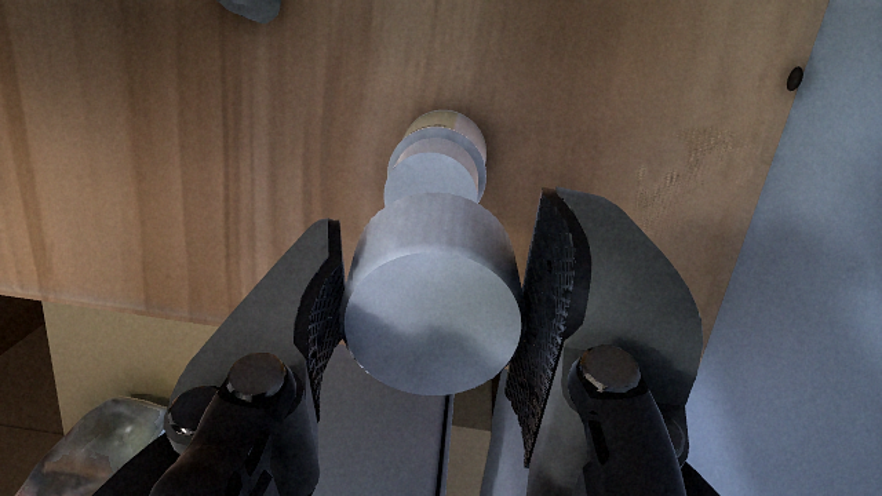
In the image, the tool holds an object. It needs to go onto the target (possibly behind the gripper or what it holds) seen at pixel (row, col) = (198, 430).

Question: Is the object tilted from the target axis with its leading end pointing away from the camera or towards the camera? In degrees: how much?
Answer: 5° towards
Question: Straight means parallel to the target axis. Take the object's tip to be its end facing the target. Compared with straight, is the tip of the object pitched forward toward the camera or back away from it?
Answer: The tip is pitched forward toward the camera.
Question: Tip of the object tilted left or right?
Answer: Left
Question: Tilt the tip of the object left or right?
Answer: Right
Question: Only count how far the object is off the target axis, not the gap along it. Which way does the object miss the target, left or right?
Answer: right
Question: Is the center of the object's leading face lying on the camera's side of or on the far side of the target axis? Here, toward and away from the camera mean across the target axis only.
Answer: camera's side
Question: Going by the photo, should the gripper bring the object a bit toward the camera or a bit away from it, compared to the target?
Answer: A bit away from the camera, 7.7 mm.
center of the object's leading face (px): (434, 265)
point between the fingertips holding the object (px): (436, 235)
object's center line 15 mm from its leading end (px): (433, 302)
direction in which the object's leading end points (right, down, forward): [0.01, -0.48, 0.88]
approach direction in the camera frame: [0.07, -0.39, 0.92]
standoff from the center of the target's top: 68.2 mm
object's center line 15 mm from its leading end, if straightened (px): (428, 295)
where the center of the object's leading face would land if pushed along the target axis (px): (451, 181)
